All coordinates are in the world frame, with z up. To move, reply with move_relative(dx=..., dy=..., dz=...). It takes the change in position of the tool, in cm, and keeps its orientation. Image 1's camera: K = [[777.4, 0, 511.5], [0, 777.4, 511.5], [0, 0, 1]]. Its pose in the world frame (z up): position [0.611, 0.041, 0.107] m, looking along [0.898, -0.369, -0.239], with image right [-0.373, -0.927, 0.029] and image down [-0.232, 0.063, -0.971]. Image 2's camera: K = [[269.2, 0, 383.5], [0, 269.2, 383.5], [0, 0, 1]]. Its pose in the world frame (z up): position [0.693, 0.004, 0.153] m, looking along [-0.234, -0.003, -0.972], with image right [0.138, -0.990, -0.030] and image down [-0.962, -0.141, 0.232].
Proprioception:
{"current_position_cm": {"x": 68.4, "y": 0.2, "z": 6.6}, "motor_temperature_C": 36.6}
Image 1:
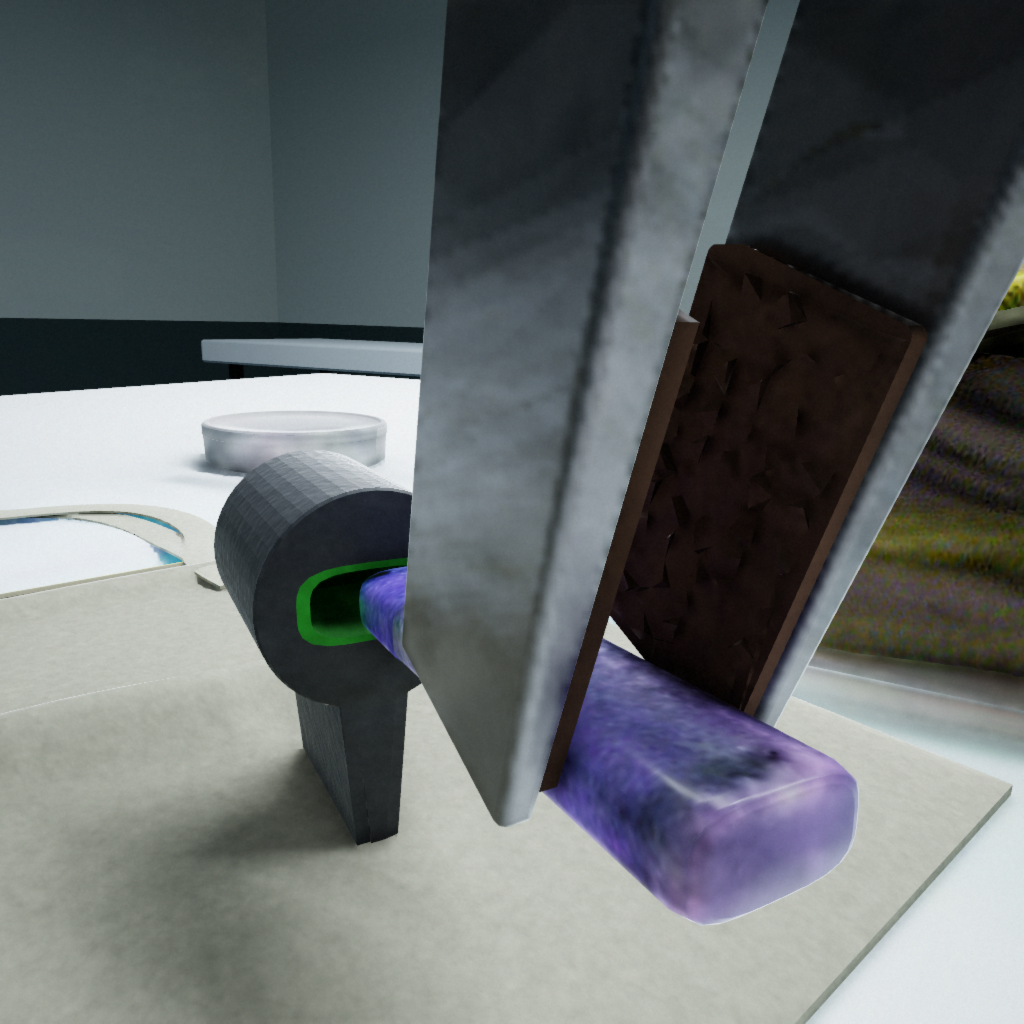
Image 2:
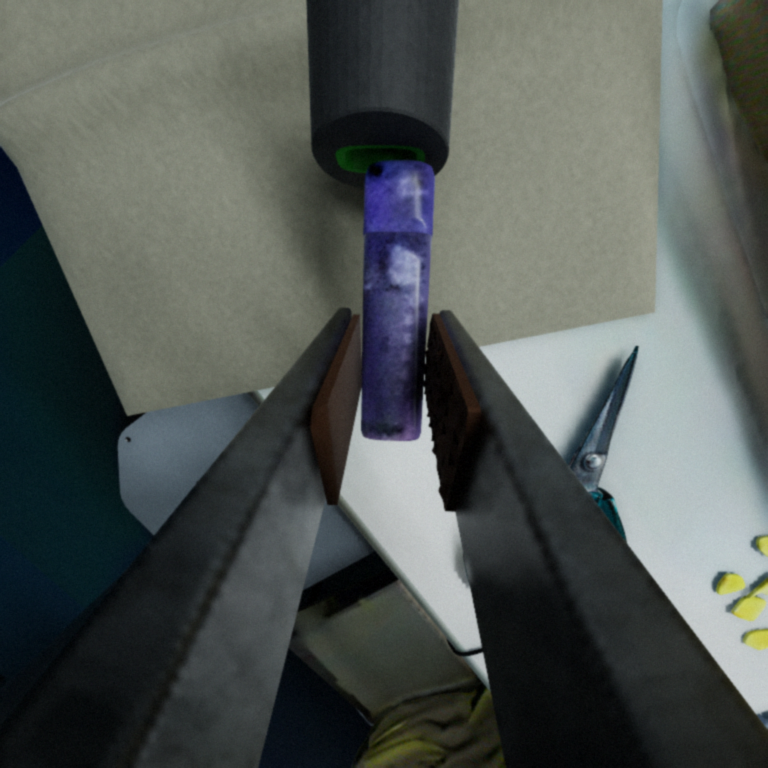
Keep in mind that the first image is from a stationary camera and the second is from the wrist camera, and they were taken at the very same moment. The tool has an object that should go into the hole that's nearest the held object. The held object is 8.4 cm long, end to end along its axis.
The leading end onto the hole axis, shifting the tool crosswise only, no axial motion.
move_relative(dx=-0.1, dy=0.6, dz=-0.2)
